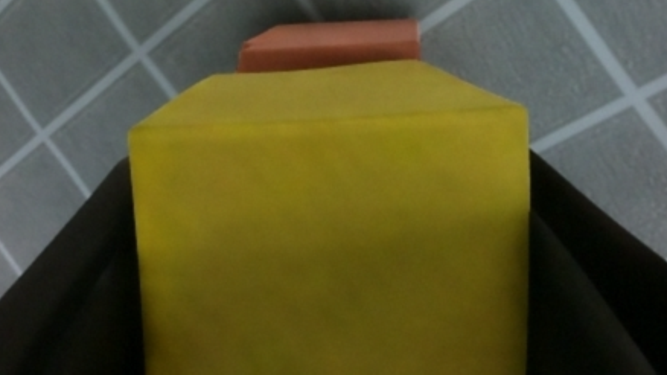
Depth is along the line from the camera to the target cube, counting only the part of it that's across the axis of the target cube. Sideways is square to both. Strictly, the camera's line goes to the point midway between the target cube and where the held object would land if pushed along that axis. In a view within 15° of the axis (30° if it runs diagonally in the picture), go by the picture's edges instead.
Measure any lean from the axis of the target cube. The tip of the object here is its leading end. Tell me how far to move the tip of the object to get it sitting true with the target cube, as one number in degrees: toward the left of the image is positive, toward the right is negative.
-9°
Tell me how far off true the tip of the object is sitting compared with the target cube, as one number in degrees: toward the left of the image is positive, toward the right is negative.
9°
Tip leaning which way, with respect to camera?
Away from the camera.
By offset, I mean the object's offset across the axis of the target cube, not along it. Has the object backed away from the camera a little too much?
Yes
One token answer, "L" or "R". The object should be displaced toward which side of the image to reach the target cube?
L
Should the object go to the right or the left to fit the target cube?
It should go to the left.
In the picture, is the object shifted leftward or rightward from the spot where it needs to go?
It's shifted rightward.
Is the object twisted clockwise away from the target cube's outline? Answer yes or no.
Yes
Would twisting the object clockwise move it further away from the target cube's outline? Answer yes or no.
Yes
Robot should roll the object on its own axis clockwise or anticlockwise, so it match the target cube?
anticlockwise
